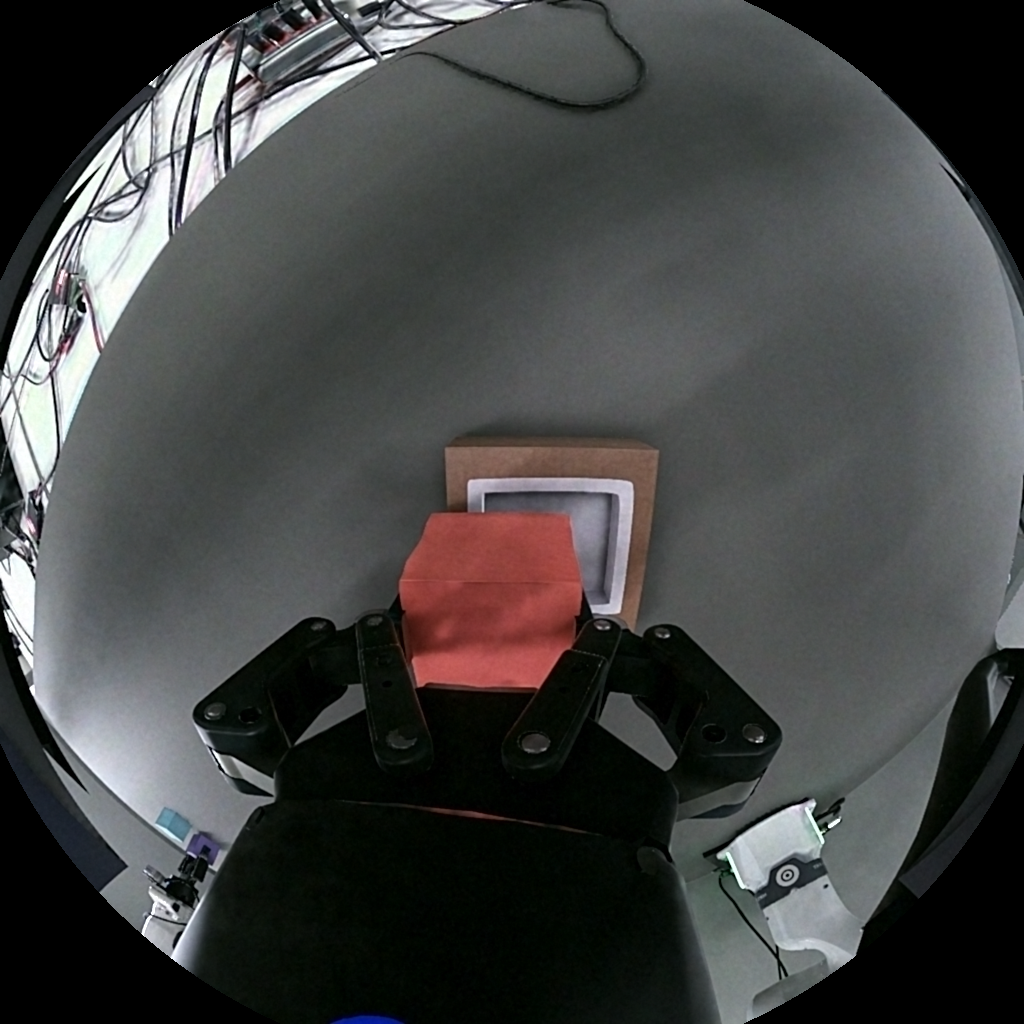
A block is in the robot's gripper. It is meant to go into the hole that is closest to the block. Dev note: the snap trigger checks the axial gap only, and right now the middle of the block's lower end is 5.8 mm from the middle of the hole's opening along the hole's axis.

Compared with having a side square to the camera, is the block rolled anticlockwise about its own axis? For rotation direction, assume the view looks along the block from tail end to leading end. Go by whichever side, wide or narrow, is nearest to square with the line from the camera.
Yes

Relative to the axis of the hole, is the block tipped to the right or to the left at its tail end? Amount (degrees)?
1° left

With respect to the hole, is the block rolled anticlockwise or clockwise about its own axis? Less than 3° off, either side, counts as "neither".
neither

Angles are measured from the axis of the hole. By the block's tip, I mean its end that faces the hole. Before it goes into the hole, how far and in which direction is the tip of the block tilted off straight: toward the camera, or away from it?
2° toward the camera

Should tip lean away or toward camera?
away

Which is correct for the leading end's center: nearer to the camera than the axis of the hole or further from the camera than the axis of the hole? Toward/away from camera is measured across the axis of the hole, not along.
Further

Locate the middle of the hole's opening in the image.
(550, 552)

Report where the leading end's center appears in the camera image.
(501, 570)

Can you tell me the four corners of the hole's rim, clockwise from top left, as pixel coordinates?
(480, 490), (622, 491), (609, 604), (484, 606)

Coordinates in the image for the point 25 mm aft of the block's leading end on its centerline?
(499, 600)

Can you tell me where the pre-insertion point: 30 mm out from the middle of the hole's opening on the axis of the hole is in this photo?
(557, 582)

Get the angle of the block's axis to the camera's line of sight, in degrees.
30

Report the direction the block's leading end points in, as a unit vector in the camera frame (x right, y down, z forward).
[0.01, -0.36, 0.93]

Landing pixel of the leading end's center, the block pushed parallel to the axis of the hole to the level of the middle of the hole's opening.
(502, 565)
